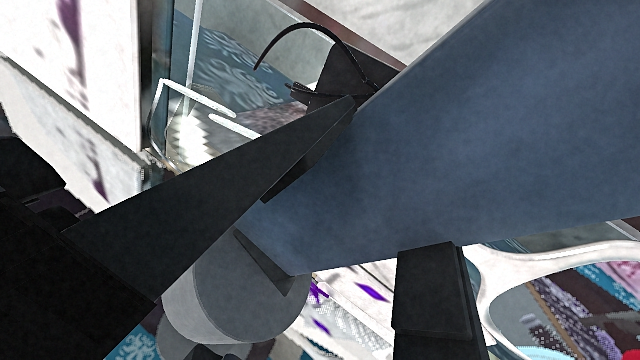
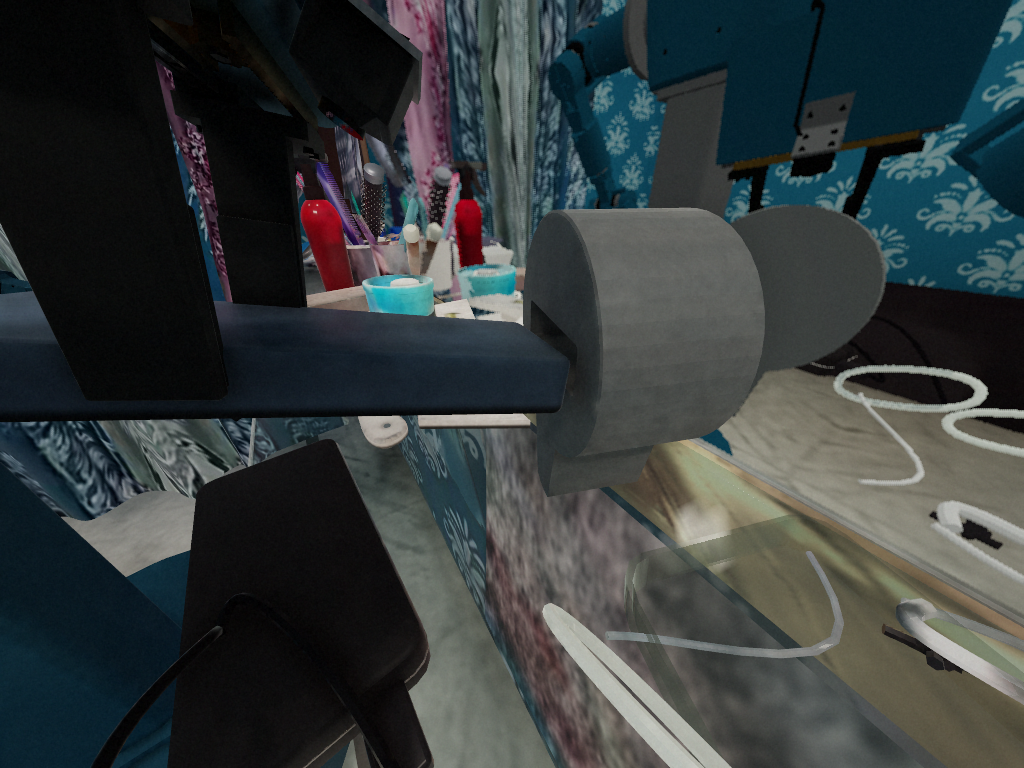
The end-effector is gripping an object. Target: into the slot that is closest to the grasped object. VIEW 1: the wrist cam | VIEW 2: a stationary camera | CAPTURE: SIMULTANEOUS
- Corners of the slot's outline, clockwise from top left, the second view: (531, 299), (577, 347), (572, 398), (530, 337)
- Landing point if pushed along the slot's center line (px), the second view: (555, 358)
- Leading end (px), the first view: (267, 240)
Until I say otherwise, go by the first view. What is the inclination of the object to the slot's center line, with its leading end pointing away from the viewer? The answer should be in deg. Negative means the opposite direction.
+10
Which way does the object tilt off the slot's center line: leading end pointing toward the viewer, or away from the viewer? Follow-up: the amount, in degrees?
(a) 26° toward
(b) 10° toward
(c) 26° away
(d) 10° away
d
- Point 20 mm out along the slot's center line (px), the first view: (283, 249)
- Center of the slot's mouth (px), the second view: (548, 340)
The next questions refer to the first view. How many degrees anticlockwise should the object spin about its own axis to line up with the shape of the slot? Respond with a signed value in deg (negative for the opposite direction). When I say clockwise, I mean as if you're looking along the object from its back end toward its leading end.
-7
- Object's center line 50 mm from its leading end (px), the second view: (416, 355)
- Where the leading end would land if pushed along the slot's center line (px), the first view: (262, 242)
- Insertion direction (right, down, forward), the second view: [0.98, -0.11, 0.17]
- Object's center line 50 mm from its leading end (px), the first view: (306, 222)
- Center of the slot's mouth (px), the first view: (267, 256)
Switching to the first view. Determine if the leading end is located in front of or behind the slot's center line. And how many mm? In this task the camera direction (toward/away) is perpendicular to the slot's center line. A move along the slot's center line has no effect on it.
In front, 0.6 mm
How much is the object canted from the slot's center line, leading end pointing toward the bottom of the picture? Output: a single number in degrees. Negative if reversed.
-1
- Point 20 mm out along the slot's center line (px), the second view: (505, 344)
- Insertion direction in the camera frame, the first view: [-0.74, 0.45, 0.50]
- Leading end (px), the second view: (538, 359)
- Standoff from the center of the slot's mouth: 7.5 mm
